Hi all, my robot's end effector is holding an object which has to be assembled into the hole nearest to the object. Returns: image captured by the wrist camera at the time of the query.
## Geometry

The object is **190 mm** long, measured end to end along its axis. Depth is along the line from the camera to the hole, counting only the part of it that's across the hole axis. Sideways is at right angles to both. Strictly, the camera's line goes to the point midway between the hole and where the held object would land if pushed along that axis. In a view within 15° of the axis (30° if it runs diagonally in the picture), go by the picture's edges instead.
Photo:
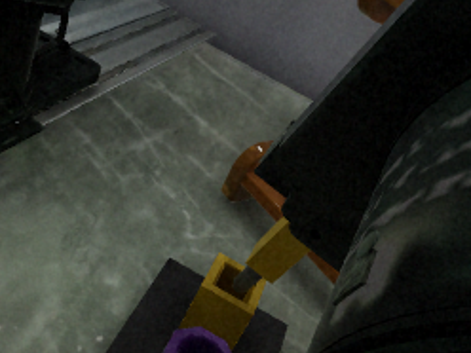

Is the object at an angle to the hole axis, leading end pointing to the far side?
yes
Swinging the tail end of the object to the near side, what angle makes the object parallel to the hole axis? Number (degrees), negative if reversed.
-8
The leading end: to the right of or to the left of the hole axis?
right
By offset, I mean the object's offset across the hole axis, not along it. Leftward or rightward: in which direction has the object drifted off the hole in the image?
Rightward
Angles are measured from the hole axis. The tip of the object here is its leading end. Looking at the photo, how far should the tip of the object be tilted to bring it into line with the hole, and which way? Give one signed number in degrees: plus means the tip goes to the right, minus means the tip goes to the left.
12°
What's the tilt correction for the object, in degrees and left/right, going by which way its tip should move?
12° right
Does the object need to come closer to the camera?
No.
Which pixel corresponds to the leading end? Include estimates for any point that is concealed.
(237, 287)
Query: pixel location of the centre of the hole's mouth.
(235, 281)
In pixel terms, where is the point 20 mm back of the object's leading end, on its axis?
(261, 265)
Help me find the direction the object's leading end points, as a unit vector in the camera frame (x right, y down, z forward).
[-0.46, 0.64, 0.61]
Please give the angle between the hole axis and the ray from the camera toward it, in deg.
49°
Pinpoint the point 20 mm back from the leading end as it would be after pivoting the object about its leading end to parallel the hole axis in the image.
(255, 256)
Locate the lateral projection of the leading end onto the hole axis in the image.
(237, 278)
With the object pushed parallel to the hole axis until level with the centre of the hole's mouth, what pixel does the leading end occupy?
(236, 290)
